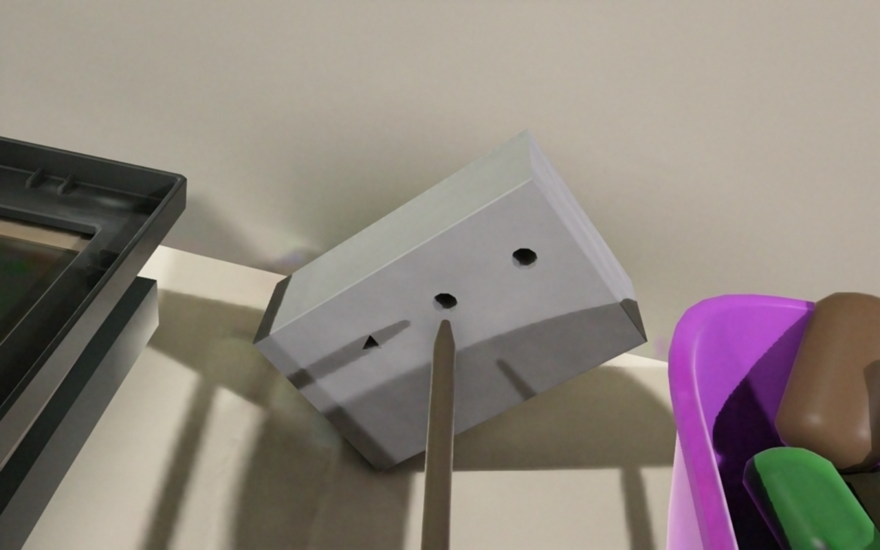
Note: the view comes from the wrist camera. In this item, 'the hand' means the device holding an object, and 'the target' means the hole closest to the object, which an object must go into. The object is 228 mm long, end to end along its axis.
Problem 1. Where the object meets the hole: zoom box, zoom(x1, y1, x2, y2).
zoom(380, 260, 530, 410)
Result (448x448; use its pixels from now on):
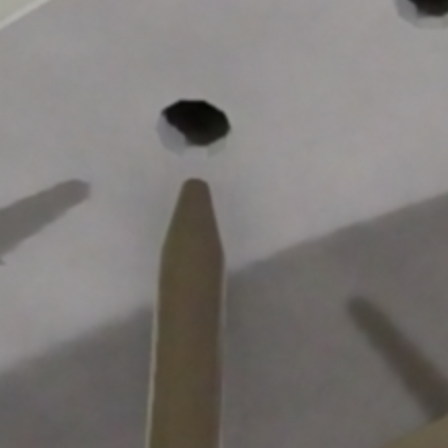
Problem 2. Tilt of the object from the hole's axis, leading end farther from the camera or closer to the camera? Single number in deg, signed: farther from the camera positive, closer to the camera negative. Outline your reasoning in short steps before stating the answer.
If it were straight, the object would be seen about 35° from end-on
It's seen about 39° from end-on
Its back end leans 39 - 35 = 4° farther from the camera, so its leading end points closer to the camera
Final answer: -4
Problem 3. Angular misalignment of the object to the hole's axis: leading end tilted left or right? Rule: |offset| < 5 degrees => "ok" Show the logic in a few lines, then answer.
Leading end at (195, 189)
20 mm back along its center line: (188, 354)
If it were straight, that would be at (182, 342)
The difference has a component of 6.5 px right
At about 13.25 px/mm, that's 6.5 / 13.25 = 0.5 mm
Its back end leans asin(0.5 / 20) = 1° that way, so its leading end points left
Final answer: ok
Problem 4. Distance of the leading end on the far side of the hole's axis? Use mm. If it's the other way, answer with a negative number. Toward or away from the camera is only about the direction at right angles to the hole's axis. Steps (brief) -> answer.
Leading end at (195, 189), hole at (193, 129)
Gap along the axis ≈ 9.0 mm
Pushed straight in, it lands at (200, 128)
Its miss has a component of 1.7 px closer to the camera
Scale that way ≈ 9.74 px/mm
Offset = 1.7 / 9.74 = 0.2 mm
Final answer: -0.2
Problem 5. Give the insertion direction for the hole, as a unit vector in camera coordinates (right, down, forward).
[0.05, -0.53, 0.85]
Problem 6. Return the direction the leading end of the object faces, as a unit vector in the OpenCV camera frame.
[0.03, -0.58, 0.82]
